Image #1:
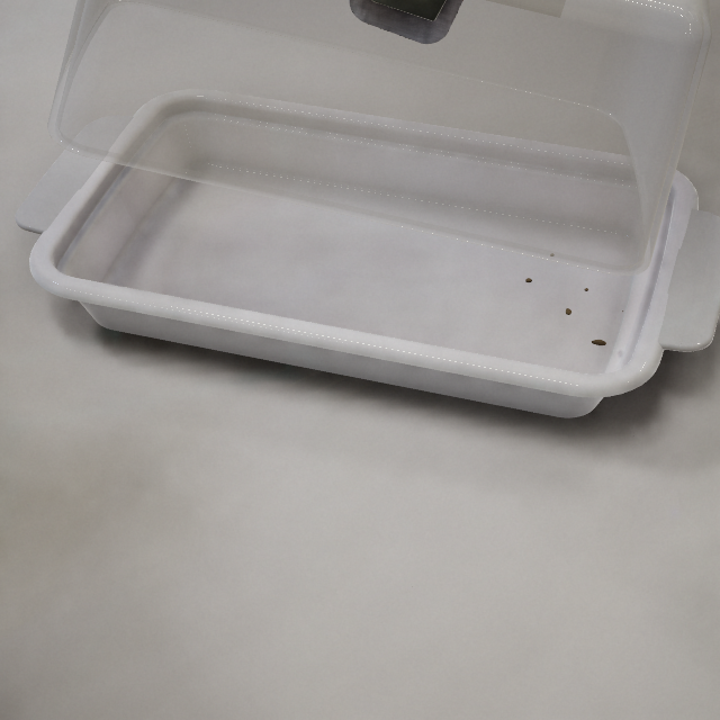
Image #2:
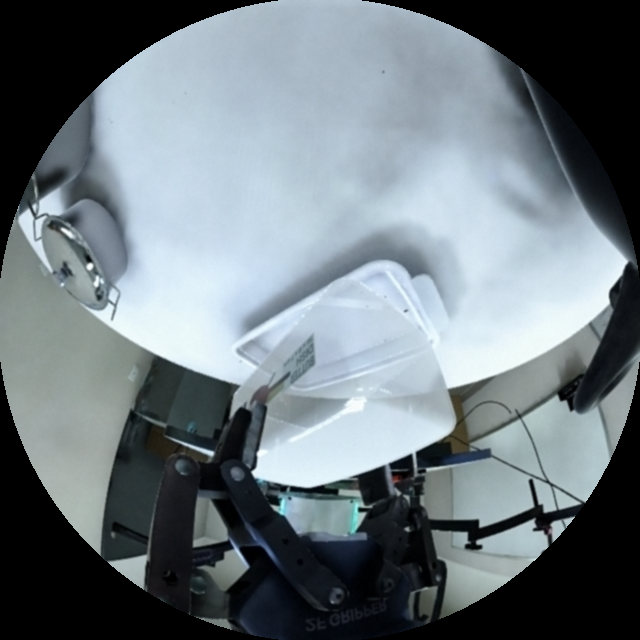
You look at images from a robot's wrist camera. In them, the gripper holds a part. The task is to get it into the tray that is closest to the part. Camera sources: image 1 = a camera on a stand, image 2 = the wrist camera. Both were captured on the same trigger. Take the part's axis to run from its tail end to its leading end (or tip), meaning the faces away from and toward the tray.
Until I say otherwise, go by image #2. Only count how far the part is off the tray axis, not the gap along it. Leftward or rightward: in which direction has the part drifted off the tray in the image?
Leftward
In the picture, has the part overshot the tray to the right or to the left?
It has overshot to the left.
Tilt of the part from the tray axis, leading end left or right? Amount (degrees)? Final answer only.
Left, 4.1 degrees
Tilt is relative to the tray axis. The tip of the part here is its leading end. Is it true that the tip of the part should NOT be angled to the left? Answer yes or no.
yes
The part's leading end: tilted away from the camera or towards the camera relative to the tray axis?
Away
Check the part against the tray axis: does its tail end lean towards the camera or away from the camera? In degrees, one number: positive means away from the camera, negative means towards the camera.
-12.6
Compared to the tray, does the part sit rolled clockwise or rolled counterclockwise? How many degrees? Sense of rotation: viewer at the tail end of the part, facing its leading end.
Counterclockwise, 13.3 degrees
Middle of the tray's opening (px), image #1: (372,218)
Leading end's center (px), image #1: (360,129)
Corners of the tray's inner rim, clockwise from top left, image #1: (166,89), (688,172), (632,381), (30,268)
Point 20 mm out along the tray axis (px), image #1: (372,152)
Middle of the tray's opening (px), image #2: (329,351)
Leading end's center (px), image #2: (321,379)
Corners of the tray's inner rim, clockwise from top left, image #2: (230,351), (391,263), (438,345), (299,391)
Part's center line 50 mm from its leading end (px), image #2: (322,444)
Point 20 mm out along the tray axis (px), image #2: (328,373)
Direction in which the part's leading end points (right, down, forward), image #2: [-0.01, -0.58, 0.81]
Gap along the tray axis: 24.8 mm
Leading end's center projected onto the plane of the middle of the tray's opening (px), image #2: (323,351)
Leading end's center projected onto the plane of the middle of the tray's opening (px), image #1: (360,211)
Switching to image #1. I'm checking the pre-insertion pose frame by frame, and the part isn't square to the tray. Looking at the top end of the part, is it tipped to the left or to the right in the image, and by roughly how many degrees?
To the right, about 12.8°
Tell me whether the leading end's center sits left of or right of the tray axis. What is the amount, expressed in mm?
Left, 3.0 mm
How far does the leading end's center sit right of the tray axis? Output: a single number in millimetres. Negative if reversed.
-3.0
